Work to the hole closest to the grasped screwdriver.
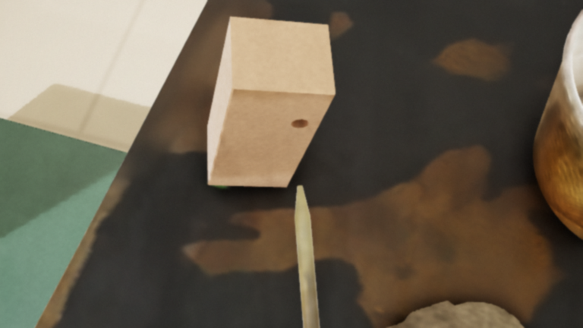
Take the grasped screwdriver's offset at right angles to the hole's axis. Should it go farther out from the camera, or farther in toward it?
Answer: Farther out from the camera, 6 mm.
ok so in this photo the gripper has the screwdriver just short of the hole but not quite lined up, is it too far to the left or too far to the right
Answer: too far to the left
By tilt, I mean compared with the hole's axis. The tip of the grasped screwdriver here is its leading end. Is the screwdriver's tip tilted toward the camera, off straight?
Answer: Yes.
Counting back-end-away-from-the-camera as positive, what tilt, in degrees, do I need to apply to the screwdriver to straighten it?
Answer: -13 degrees
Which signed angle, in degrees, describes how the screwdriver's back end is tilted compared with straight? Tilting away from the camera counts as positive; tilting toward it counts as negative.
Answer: +13°
